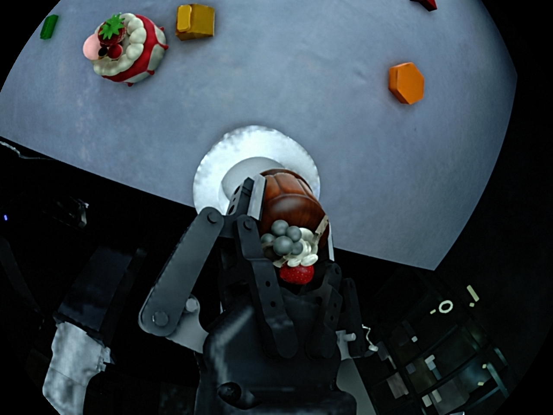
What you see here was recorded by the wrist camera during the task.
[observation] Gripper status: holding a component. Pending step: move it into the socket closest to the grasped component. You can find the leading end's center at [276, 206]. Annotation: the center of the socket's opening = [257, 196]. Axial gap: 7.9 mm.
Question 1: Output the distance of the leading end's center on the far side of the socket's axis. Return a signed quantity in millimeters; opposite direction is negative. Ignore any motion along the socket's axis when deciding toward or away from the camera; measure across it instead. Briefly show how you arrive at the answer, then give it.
Leading end at [276, 206], socket at [257, 196]
Gap along the axis ≈ 7.9 mm
Pushed straight in, it lands at [274, 202]
Its miss has a component of 10.5 px to the far side
Scale that way ≈ 1.09 px/mm
Offset = 10.5 / 1.09 = 9.6 mm
=> 9.6

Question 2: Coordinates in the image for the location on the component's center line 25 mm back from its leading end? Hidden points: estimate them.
[284, 221]

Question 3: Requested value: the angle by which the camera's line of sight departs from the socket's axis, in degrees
24

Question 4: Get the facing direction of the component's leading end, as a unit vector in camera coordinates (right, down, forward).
[-0.22, -0.41, 0.89]
